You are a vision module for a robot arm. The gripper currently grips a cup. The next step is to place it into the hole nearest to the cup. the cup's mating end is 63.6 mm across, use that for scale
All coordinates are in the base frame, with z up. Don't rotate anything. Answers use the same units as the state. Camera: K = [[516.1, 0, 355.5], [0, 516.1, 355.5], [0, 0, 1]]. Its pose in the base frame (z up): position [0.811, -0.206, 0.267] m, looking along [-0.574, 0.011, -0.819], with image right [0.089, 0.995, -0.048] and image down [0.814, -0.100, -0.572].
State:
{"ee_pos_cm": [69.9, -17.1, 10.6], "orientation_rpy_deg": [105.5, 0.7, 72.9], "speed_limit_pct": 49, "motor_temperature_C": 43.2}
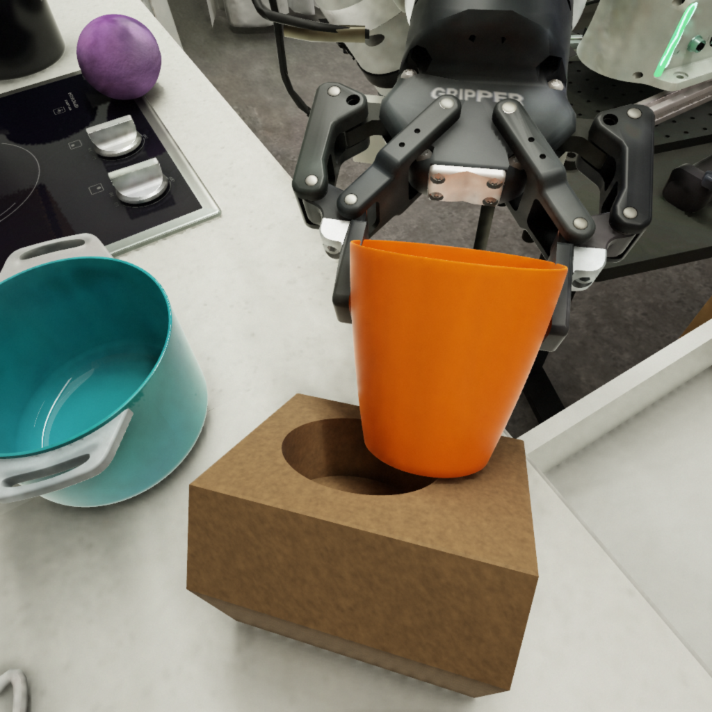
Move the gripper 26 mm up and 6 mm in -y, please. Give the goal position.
[69.9, -17.7, 13.2]
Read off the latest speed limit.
49%
